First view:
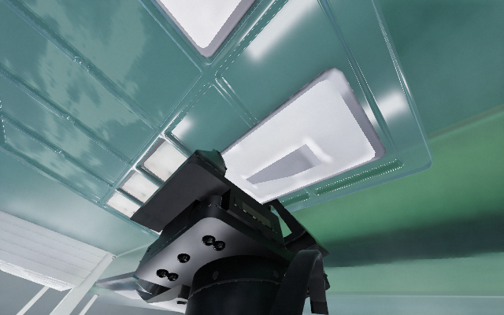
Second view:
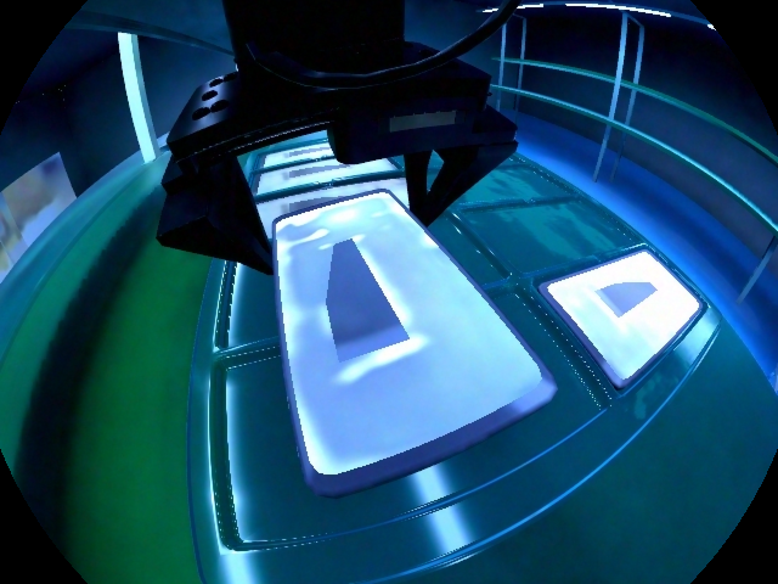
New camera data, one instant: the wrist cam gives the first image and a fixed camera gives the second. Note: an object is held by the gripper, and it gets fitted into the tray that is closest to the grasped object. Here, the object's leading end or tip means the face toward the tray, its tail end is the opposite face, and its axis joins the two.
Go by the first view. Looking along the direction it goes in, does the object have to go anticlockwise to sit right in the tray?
No
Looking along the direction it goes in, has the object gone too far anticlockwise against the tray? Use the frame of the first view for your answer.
Yes
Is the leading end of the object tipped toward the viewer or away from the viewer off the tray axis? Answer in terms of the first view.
Toward
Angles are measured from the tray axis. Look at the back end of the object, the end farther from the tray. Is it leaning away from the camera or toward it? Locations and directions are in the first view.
Away
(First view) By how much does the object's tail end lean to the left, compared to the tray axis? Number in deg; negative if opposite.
-1.8
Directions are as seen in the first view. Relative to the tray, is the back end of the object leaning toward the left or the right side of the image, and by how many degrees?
Toward the right side, 1.8 degrees
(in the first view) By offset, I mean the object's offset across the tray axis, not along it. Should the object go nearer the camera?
Yes
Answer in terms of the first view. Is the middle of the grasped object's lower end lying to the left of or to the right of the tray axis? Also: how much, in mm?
1 mm right
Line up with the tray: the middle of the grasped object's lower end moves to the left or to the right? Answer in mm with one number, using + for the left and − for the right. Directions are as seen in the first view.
1
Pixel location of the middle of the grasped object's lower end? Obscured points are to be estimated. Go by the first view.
(268, 165)
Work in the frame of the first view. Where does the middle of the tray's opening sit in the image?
(270, 147)
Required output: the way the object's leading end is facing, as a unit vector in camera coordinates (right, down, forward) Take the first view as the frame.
[0.16, -0.65, 0.74]
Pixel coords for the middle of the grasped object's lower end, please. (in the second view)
(364, 279)
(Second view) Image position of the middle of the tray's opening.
(377, 317)
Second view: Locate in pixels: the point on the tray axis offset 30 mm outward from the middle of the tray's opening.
(375, 273)
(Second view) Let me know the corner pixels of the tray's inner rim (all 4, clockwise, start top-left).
(232, 252), (445, 210), (609, 407), (229, 547)
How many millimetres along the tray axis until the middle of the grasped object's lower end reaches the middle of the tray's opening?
26 mm
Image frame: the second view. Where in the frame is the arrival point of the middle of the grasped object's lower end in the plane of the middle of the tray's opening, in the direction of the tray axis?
(368, 315)
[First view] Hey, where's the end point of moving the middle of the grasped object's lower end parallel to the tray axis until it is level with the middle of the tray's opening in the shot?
(271, 151)
